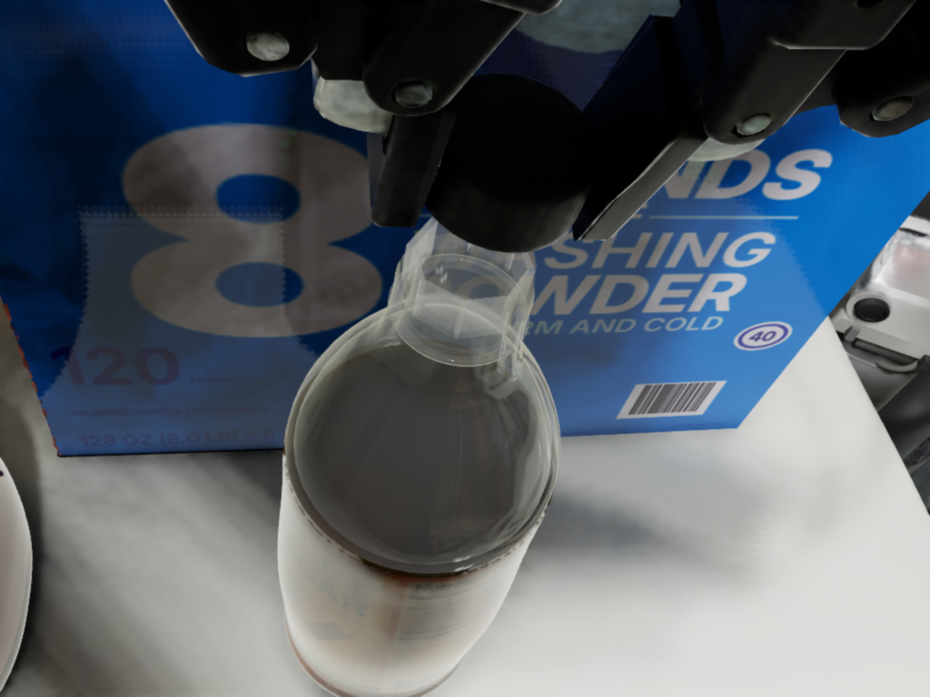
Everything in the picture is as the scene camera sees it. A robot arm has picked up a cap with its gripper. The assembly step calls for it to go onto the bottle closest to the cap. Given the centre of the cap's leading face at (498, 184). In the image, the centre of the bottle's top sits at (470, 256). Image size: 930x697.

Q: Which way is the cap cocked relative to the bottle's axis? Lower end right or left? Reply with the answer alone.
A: Left
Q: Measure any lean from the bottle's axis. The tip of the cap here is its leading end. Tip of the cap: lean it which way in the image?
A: Right
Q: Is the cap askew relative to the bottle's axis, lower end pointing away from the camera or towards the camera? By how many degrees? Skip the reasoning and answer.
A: 6° away
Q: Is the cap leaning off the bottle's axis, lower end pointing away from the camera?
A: Yes
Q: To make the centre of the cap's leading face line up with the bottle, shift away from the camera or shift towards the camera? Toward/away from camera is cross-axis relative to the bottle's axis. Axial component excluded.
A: Towards
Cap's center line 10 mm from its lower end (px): (513, 145)
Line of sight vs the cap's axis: 44°
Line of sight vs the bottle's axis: 45°
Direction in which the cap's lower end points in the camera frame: [-0.22, 0.50, 0.84]
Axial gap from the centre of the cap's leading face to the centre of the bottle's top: 15.5 mm
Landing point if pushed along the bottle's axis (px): (481, 246)
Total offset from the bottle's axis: 3.7 mm
